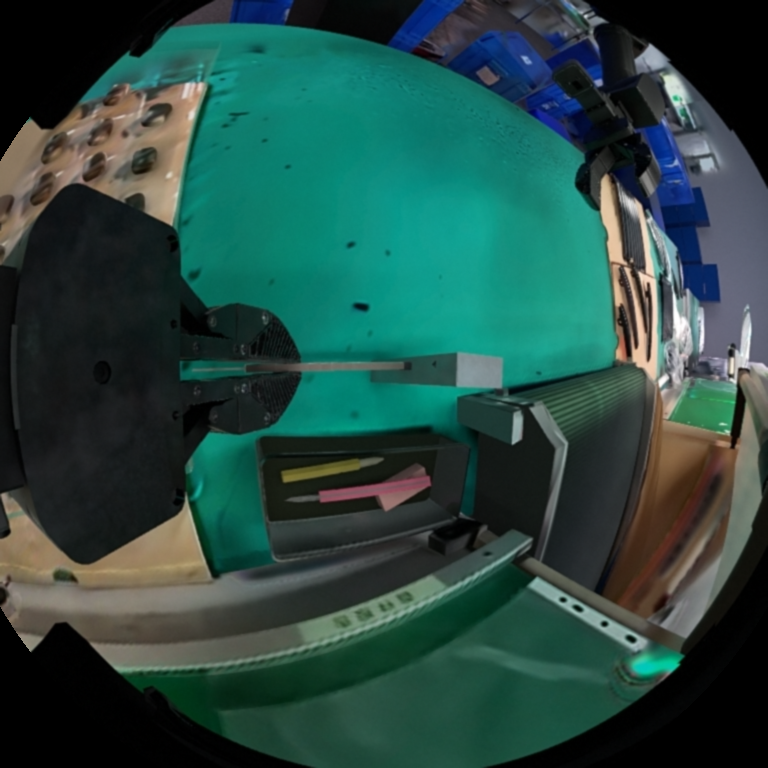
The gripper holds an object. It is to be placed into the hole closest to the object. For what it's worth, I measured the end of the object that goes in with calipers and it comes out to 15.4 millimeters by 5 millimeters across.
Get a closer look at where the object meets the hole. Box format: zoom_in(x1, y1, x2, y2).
zoom_in(330, 310, 430, 410)
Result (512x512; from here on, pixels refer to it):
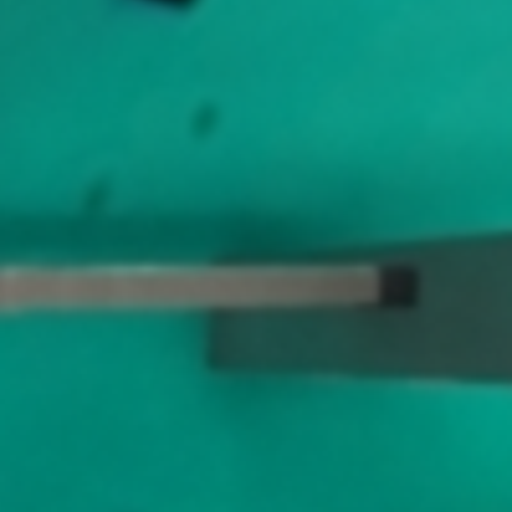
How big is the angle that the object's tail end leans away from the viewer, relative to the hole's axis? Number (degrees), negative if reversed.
+1
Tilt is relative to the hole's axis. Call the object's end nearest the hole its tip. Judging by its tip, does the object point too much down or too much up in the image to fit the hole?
up
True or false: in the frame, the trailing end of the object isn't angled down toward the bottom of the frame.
False
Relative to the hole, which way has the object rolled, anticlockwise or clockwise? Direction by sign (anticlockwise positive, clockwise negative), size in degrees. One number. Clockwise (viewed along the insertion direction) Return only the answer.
-3
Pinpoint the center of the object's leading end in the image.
[357, 284]
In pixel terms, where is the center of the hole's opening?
[386, 285]
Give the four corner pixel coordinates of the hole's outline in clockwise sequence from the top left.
[358, 264], [418, 260], [417, 307], [356, 309]
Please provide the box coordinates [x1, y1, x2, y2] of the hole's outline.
[356, 260, 418, 309]
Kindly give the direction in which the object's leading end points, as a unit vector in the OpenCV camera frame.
[0.90, -0.03, 0.44]
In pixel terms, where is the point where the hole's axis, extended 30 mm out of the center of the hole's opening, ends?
[197, 272]
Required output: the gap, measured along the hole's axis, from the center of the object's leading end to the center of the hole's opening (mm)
3.3
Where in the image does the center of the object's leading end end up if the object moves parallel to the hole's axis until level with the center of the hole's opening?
[377, 286]
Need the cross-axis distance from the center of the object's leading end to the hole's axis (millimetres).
2.7
